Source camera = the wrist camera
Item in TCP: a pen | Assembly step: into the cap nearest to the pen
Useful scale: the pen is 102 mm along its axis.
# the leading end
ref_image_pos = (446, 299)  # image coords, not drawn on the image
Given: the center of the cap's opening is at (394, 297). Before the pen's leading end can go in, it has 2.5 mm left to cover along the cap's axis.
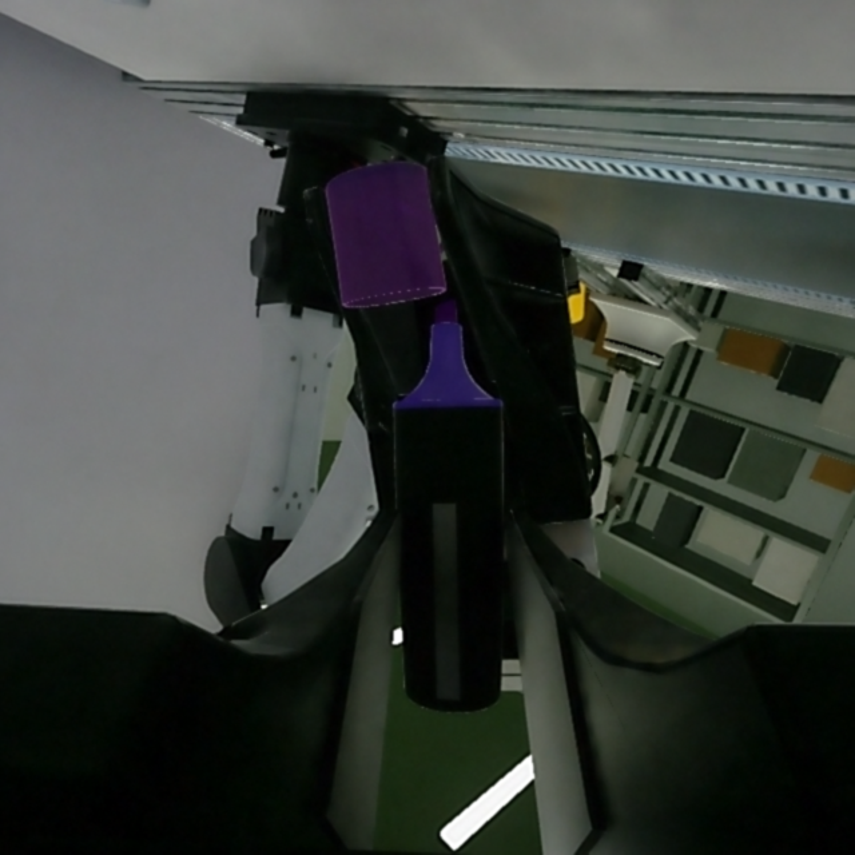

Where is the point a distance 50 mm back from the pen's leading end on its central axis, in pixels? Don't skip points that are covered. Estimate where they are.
(449, 497)
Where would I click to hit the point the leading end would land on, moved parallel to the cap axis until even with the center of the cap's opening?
(444, 289)
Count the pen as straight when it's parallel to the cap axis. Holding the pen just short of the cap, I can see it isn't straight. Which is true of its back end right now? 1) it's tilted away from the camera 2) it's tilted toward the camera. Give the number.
2
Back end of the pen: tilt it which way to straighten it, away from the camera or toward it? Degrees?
Away from the camera, 5°
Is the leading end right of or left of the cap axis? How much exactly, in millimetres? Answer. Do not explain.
Right, 13 mm
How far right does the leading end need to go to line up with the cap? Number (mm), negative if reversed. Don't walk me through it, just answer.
-13
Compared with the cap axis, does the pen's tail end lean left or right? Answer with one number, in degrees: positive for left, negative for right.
7
